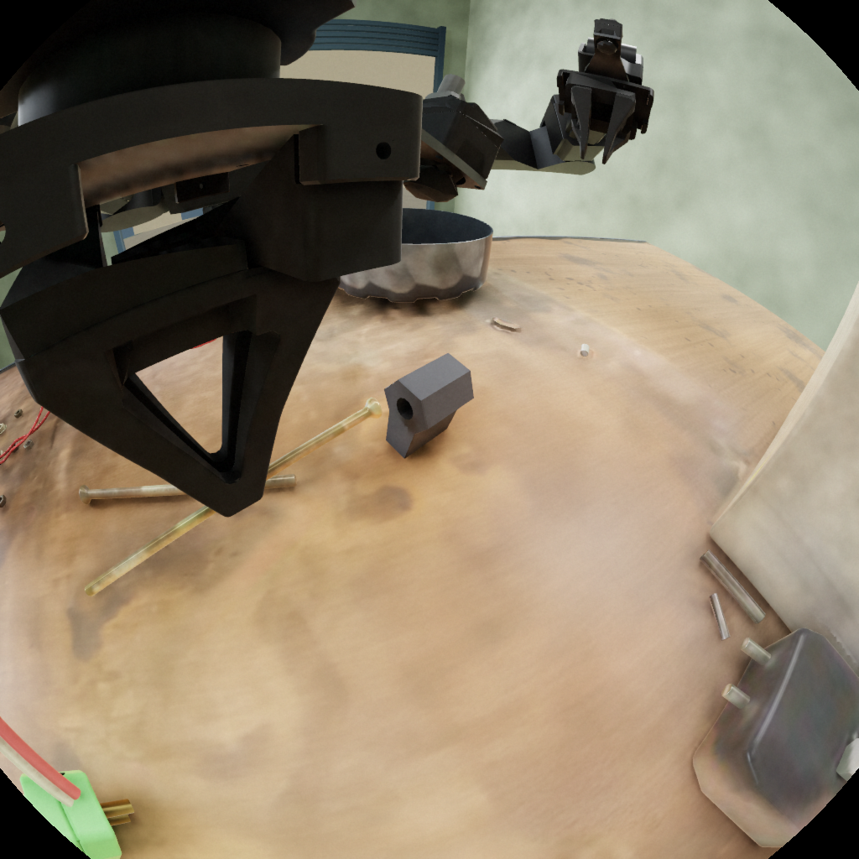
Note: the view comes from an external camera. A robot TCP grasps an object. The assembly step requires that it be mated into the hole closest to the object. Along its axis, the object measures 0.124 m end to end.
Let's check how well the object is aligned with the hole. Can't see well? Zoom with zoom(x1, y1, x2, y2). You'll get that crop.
zoom(300, 300, 460, 460)
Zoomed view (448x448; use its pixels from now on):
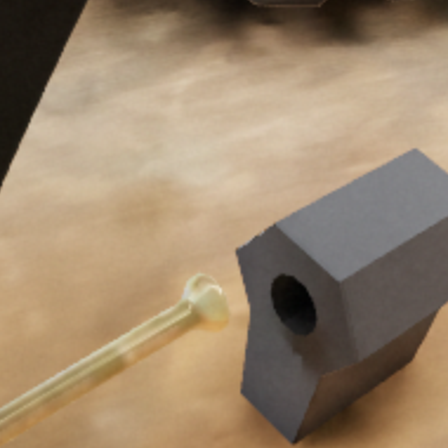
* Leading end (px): (214, 299)
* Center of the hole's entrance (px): (293, 305)
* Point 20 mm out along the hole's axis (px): (179, 375)
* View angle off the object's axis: 64.1 degrees
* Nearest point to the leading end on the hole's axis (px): (241, 336)
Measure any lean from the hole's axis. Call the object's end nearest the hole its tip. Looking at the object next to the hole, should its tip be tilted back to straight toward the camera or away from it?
Its tip should be tilted back away from the camera.
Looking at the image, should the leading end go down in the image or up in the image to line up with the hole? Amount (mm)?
6.1 mm down
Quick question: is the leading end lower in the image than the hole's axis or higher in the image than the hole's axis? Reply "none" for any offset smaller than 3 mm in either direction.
Higher
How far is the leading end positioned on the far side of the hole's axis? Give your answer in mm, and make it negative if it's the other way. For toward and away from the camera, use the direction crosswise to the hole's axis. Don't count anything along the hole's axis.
1.3
